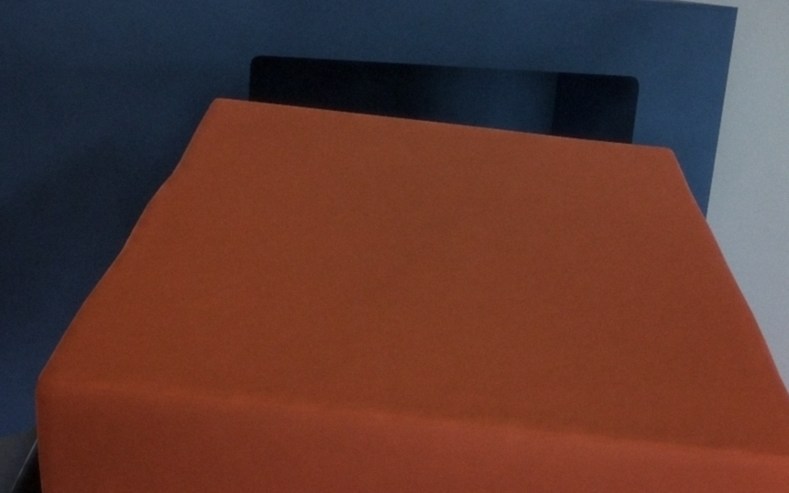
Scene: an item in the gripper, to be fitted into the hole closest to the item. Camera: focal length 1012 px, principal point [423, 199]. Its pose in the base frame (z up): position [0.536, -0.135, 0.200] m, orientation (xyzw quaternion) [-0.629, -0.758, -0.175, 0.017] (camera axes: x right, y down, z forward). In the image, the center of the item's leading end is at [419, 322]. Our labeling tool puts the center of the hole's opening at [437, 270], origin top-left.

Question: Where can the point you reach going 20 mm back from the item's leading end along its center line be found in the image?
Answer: [414, 411]
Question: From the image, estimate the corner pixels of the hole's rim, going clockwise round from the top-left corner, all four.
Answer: [250, 54], [640, 76], [591, 447], [233, 464]
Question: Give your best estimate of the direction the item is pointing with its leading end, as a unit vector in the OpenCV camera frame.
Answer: [0.03, -0.45, 0.89]
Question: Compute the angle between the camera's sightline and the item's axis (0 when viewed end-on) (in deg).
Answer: 34
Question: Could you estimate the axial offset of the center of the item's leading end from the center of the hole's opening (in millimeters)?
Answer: 14.0
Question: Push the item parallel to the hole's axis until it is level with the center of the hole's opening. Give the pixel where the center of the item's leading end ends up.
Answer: [397, 289]
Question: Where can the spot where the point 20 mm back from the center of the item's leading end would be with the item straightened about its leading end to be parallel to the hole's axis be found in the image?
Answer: [458, 380]
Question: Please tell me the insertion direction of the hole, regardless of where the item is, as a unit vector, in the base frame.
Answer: [0.00, 0.00, -1.00]
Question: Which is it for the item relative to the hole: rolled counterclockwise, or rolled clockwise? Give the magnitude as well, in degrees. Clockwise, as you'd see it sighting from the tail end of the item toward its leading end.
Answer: 0 deg
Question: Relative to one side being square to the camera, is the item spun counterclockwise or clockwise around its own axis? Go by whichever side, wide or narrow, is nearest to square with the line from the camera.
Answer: Clockwise
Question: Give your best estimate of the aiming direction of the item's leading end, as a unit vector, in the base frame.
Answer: [-0.26, 0.22, -0.94]
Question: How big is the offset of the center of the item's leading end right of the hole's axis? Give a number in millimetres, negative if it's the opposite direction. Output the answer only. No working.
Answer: -6.4
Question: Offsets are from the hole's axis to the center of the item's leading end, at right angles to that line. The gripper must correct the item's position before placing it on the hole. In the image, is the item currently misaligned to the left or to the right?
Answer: To the left
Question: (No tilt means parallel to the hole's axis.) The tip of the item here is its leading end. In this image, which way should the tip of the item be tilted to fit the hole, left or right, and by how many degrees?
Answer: Left, 16 degrees
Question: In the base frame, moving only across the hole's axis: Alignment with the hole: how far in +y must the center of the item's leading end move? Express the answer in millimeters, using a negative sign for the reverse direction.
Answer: 5.7
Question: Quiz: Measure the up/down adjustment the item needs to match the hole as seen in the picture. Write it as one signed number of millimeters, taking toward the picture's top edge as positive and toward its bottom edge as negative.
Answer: +2.7 mm
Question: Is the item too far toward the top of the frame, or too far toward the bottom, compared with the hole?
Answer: Too far toward the bottom
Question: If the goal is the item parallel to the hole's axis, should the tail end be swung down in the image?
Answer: No
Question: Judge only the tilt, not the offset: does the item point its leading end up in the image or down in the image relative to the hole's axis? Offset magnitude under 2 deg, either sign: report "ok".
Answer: Up
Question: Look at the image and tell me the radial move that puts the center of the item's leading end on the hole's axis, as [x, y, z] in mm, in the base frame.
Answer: [-4.0, 5.7, 0.0]
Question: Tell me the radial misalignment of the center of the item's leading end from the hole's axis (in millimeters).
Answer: 7.0
